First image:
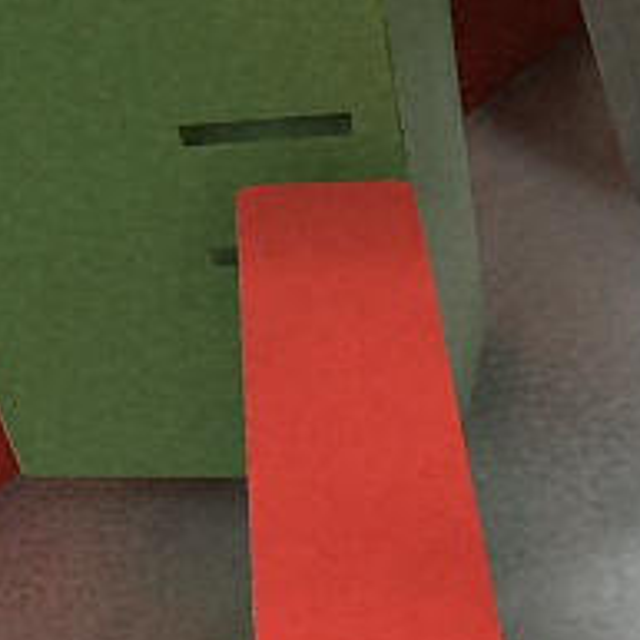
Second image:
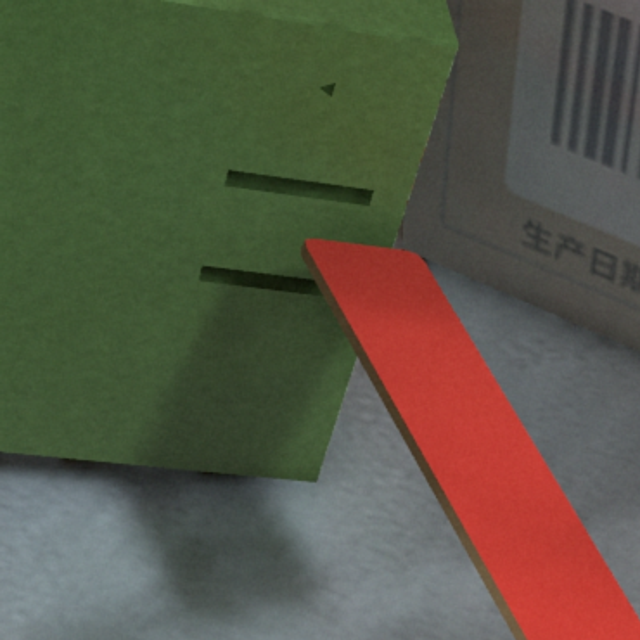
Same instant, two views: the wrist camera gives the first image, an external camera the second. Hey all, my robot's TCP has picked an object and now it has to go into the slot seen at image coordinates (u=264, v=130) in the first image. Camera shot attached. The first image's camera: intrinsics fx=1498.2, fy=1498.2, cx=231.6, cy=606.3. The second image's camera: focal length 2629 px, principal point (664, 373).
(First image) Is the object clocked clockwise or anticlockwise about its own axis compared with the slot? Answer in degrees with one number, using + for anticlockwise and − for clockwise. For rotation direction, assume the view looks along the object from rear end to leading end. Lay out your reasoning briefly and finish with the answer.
Across its leading end, its midline runs from (237, 192) to (410, 186)
Matched to the slot, that would run from (239, 207) to (410, 171)
So it's rolled about 11° clockwise
=> -11
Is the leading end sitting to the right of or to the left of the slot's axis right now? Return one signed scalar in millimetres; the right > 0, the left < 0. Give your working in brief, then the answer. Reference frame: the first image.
Leading end at (323, 189), slot at (264, 130)
Gap along the axis ≈ 7.7 mm
Pushed straight in, it lands at (338, 151)
Its miss has a component of 76.5 px to the right
Scale that way ≈ 9.12 px/mm
Offset = 76.5 / 9.12 = 8.4 mm
=> 8.4
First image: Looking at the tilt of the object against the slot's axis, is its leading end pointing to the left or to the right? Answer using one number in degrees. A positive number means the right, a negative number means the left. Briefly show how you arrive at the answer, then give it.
Leading end at (323, 189)
50 mm back along its center line: (361, 513)
If it were straight, that would be at (204, 511)
The difference has a component of 144.4 px to the right
At about 11.8 px/mm, that's 144.4 / 11.8 = 12.2 mm
Its rear end leans asin(12.2 / 50) = 14° that way, so its leading end points to the left
=> -14
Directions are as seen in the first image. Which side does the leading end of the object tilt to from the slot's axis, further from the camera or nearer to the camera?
Further
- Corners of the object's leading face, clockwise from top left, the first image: (236, 186), (411, 179), (410, 193), (237, 199)
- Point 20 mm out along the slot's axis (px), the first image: (219, 233)
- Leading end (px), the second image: (358, 249)
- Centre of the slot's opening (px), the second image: (299, 188)
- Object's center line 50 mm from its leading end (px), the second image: (511, 513)
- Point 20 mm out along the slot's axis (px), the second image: (317, 279)
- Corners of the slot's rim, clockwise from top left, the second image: (228, 169), (374, 190), (369, 206), (223, 186)
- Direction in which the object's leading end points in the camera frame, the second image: [-0.44, -0.67, 0.60]
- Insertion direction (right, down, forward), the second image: [-0.22, -0.64, 0.74]
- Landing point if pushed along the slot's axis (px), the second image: (350, 214)
